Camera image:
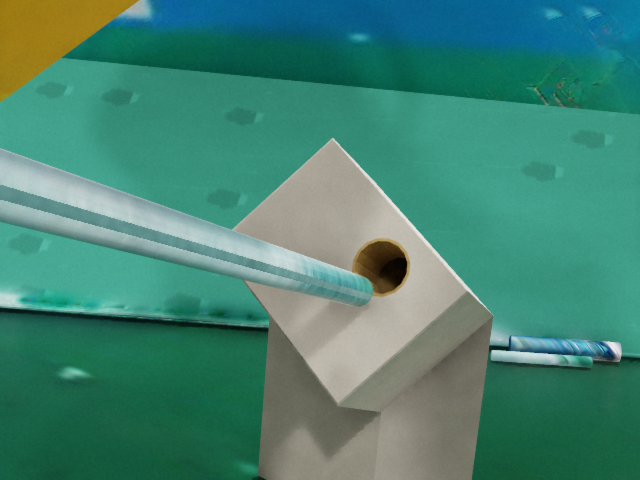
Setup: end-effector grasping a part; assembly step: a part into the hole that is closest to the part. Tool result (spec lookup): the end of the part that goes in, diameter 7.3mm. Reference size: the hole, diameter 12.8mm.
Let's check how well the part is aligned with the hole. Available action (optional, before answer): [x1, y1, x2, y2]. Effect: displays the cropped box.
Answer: [280, 230, 440, 390]
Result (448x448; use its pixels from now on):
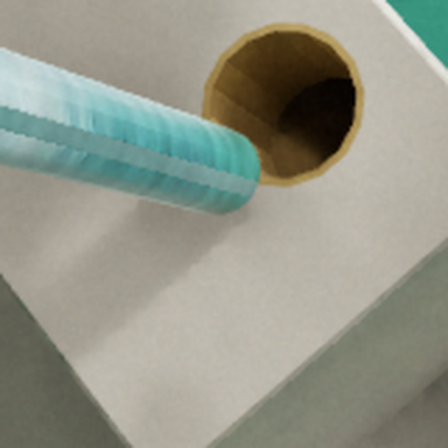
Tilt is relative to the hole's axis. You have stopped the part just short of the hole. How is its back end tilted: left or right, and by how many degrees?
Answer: Left, 2°
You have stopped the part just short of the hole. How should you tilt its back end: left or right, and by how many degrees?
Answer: Right, 2°
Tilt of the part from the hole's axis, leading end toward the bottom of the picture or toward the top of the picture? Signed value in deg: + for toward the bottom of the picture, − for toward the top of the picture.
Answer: -4
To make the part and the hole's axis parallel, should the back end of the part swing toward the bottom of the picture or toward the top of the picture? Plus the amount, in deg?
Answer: Up, 4°
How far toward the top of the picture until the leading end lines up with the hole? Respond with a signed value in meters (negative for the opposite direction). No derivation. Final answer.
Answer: 0.0062
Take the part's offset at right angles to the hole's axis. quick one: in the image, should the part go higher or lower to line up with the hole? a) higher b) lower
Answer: a
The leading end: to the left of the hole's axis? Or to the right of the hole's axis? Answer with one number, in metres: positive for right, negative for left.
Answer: -0.0046
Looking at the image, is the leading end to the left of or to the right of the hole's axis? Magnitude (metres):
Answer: Left, 0.0046 m
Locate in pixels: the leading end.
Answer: x=218, y=171
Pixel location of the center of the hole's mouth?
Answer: x=282, y=104
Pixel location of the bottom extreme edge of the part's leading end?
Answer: x=220, y=215
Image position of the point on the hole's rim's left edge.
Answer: x=209, y=109
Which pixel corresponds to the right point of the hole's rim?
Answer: x=357, y=99
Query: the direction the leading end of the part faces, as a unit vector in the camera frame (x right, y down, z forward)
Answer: [0.35, 0.15, 0.93]
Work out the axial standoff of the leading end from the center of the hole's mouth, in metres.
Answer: 0.0038 m
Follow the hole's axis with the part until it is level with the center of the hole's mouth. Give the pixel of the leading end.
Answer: x=231, y=178
